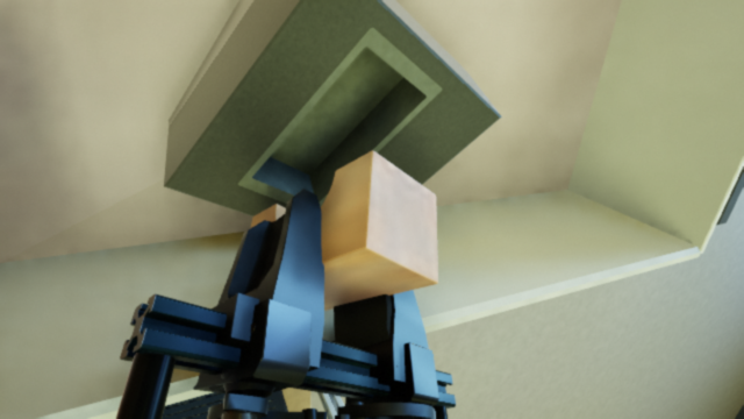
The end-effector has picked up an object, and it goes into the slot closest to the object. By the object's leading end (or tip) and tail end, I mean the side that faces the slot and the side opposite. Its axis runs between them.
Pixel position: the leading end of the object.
(338, 206)
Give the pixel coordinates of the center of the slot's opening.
(337, 138)
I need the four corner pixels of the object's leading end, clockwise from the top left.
(252, 216), (373, 148), (436, 194), (314, 244)
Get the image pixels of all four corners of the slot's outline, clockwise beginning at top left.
(366, 45), (427, 96), (316, 204), (251, 177)
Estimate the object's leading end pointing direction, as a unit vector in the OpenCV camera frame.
[0.06, -0.86, 0.50]
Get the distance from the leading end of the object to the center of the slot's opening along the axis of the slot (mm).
21.8
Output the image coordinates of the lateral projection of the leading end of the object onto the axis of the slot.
(351, 181)
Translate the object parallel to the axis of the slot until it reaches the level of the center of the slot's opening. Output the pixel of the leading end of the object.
(325, 162)
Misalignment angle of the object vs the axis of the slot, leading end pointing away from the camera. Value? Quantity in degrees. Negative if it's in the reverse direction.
-7
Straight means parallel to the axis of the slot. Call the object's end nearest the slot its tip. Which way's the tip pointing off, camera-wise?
Toward the camera.
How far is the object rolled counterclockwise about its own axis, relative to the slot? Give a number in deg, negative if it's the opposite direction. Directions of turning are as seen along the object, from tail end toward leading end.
-1
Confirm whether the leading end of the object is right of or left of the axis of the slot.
left
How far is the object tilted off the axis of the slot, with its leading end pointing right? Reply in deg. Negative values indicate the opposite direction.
+20
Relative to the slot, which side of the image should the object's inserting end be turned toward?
Left
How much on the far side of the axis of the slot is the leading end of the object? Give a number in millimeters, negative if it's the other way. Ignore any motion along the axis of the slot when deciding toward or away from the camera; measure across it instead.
+9.8
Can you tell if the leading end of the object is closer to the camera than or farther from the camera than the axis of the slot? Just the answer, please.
farther
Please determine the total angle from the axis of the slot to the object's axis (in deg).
21
